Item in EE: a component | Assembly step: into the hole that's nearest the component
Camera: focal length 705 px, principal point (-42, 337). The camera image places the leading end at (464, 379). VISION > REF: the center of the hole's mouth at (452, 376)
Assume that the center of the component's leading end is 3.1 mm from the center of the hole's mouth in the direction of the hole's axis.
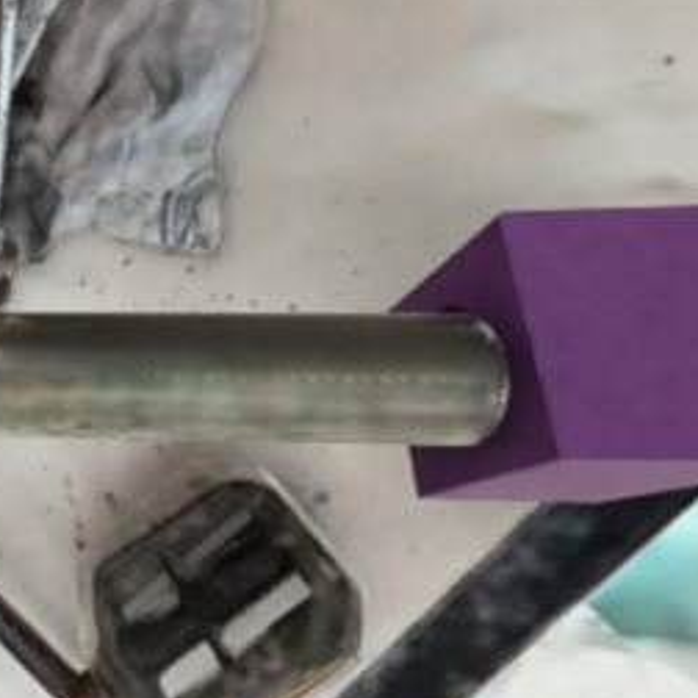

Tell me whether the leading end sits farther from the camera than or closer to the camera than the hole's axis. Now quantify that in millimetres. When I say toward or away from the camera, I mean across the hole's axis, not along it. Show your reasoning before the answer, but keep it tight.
Leading end at (464, 379), hole at (452, 376)
Gap along the axis ≈ 3.1 mm
Pushed straight in, it lands at (481, 379)
Its miss has a component of 28.2 px closer to the camera
Scale that way ≈ 2.67 px/mm
Offset = 28.2 / 2.67 = 10.6 mm
Final answer: closer, 10.6 mm
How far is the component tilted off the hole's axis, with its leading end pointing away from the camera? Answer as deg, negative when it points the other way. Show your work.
If it were straight, the component would be seen about 62° from end-on
It's seen about 60° from end-on
Its rear end leans 62 - 60 = 2° closer to the camera, so its leading end points farther from the camera
Final answer: 2
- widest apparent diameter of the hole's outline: 143 px
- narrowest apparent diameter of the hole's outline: 79 px
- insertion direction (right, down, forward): [0.99, -0.01, -0.14]
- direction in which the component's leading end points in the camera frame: [1.00, 0.01, -0.09]
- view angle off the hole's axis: 63°
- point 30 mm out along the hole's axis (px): (310, 376)
